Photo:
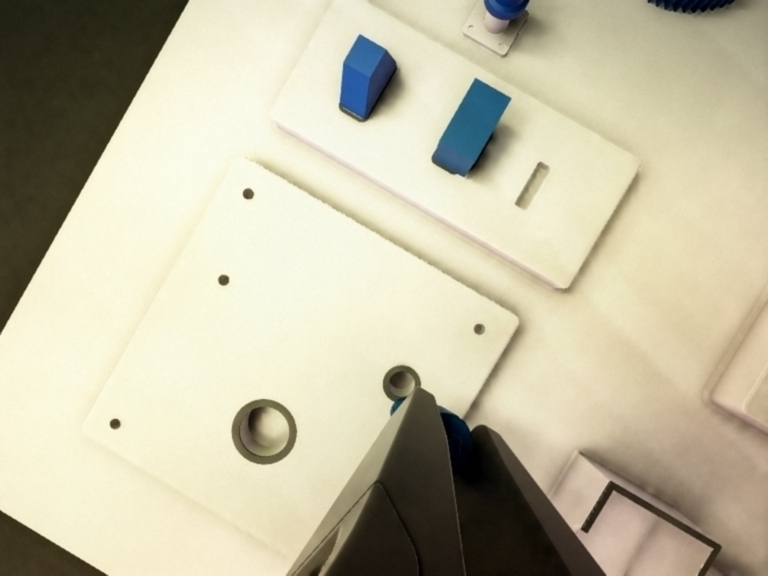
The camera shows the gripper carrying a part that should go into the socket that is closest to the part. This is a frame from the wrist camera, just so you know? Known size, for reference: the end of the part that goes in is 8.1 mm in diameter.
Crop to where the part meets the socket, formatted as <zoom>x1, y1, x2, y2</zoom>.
<zoom>360, 360, 460, 460</zoom>
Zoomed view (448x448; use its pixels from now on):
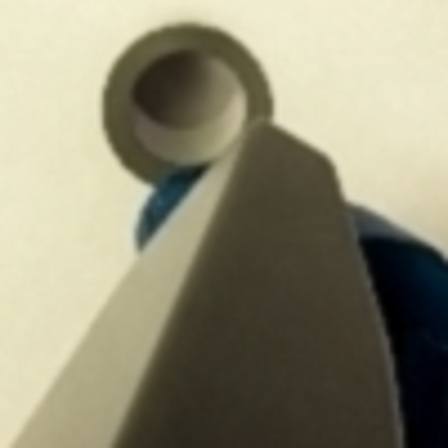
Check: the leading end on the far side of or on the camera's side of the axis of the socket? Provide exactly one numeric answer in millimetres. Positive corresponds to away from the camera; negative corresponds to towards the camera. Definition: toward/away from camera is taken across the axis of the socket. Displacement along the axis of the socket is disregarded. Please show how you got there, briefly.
Leading end at (199, 234), socket at (187, 109)
Gap along the axis ≈ 26.2 mm
Pushed straight in, it lands at (186, 112)
Its miss has a component of 3.7 px away from the camera
Scale that way ≈ 13.33 px/mm
Offset = 3.7 / 13.33 = 0.3 mm
Answer: 0.3
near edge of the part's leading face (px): (190, 163)
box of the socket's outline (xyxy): [128, 50, 246, 167]
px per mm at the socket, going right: 13.4
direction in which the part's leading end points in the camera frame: [-0.20, 0.10, 0.97]
